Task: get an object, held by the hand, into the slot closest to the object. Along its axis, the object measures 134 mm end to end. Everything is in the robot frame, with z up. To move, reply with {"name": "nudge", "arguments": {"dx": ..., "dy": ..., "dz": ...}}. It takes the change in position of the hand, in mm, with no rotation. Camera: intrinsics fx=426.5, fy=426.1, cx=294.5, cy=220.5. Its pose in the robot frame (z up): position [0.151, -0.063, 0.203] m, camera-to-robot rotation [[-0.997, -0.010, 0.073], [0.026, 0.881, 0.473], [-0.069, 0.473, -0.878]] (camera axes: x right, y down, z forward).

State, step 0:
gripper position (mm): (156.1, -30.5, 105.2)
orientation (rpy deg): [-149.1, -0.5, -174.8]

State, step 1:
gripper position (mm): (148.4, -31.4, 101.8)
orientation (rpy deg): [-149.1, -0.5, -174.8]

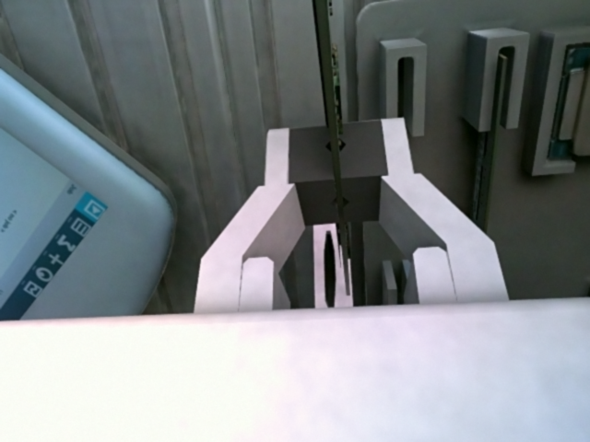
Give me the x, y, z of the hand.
(148.4, -31.4, 101.8)
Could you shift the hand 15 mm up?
{"name": "nudge", "arguments": {"dx": 0.0, "dy": 0.0, "dz": 15.0}}
